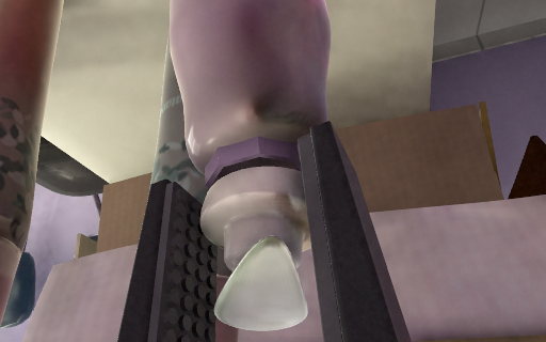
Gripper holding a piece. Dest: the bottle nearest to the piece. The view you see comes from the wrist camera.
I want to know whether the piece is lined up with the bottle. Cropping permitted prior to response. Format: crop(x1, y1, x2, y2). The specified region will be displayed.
crop(150, 92, 400, 342)
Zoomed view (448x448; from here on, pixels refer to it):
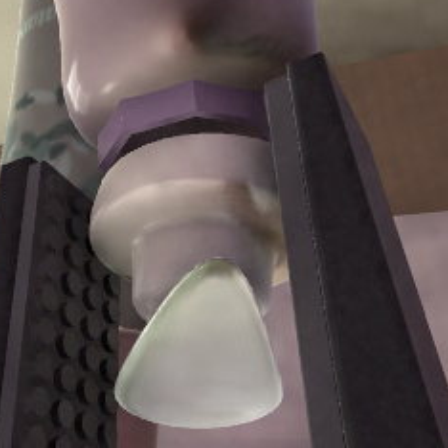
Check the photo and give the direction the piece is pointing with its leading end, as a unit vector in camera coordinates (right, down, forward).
[0.00, -0.78, 0.63]
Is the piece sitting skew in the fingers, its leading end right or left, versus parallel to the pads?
Right
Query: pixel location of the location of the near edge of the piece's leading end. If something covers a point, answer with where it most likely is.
(208, 126)
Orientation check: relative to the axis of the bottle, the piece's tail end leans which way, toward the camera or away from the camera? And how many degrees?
Toward, 10 deg
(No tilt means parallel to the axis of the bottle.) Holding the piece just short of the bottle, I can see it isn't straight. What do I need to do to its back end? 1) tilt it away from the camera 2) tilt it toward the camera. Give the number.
1
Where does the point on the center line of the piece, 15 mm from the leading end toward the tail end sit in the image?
(210, 296)
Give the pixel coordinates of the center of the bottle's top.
(195, 161)
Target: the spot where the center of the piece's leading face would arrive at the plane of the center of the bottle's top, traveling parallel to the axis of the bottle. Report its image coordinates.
(208, 167)
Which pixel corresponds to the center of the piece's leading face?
(211, 198)
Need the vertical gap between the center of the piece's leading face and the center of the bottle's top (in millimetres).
4.9 mm
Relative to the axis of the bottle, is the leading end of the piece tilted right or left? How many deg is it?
Right, 5 deg
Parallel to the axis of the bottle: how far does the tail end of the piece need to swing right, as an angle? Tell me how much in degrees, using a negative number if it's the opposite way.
5
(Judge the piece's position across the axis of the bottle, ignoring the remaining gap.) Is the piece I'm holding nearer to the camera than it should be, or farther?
It's farther than it should be.
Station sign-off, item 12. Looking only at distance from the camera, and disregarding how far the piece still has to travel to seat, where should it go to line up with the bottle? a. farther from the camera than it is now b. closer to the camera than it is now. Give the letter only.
b
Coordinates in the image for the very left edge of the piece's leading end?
(100, 200)
